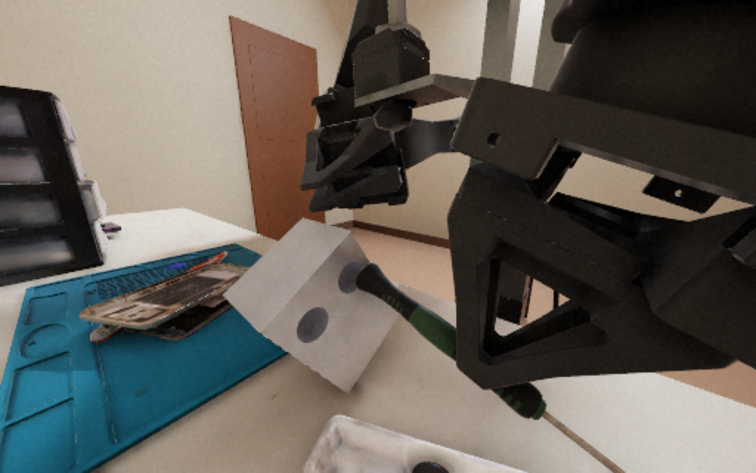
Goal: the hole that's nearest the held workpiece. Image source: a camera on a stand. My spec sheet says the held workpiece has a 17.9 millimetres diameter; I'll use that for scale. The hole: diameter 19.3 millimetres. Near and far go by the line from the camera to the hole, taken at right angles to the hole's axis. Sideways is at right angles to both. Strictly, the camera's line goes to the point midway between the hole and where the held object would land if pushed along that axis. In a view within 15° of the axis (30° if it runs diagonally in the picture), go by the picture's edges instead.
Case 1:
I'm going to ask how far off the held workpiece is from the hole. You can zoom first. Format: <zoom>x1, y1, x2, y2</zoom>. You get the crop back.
<zoom>310, 230, 460, 380</zoom>
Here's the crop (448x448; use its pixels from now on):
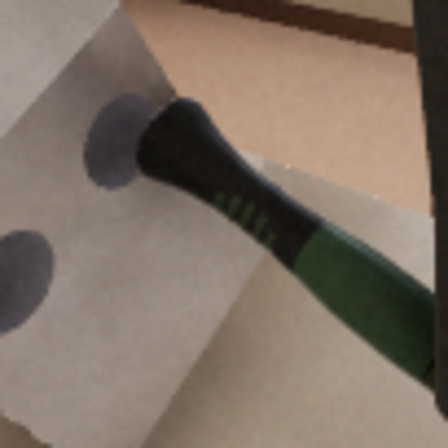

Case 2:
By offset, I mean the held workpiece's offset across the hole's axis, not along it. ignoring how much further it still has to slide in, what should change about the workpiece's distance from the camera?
make it closer

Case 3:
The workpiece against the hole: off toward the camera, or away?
away

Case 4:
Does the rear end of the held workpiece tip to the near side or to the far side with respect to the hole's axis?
far side

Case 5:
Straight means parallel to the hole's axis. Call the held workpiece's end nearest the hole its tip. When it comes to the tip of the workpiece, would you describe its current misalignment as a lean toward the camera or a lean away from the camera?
Toward

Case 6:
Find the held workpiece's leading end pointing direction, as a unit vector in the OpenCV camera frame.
[-0.73, -0.48, 0.48]

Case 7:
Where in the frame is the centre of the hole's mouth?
(123, 141)

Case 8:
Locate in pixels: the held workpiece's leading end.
(161, 131)

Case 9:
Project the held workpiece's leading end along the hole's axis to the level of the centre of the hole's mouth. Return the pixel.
(149, 126)

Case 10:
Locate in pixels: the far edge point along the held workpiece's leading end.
(180, 137)

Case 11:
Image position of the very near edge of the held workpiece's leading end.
(141, 124)

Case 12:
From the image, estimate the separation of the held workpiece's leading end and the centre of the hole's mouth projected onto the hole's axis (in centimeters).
0.35

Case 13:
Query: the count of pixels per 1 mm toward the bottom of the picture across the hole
5.2

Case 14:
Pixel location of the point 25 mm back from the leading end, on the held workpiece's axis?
(258, 206)

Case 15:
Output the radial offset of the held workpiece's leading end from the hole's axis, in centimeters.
0.72
